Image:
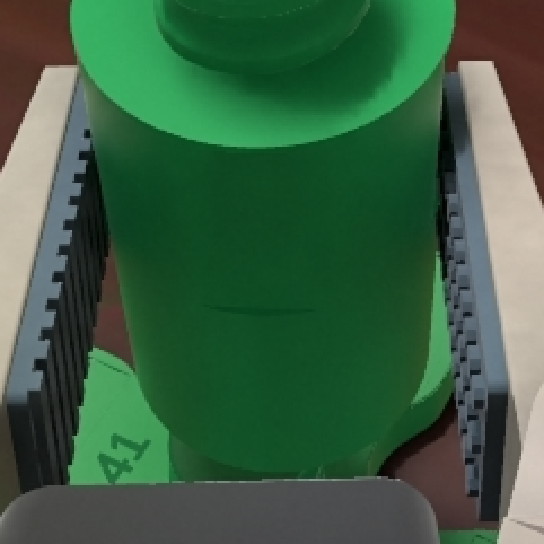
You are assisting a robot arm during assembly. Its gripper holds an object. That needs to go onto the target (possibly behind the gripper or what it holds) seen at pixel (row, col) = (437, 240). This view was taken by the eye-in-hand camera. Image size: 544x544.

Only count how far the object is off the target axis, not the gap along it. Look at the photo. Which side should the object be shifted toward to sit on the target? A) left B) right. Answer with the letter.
A

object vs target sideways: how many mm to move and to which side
7.9 mm, left

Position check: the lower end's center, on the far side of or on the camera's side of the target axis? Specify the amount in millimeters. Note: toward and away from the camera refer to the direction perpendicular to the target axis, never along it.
3.9 mm to the far side

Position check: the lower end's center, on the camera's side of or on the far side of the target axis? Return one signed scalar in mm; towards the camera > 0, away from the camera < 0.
-3.9

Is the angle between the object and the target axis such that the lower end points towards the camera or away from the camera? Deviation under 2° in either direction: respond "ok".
ok

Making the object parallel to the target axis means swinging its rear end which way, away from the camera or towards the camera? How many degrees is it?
0°

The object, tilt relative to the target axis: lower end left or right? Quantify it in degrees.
2° left
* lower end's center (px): (282, 337)
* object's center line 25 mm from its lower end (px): (276, 231)
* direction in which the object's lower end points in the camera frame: [-0.02, 0.68, 0.73]
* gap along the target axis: 19.2 mm
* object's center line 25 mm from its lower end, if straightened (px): (271, 231)
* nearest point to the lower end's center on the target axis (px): (229, 368)
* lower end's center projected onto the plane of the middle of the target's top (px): (289, 407)
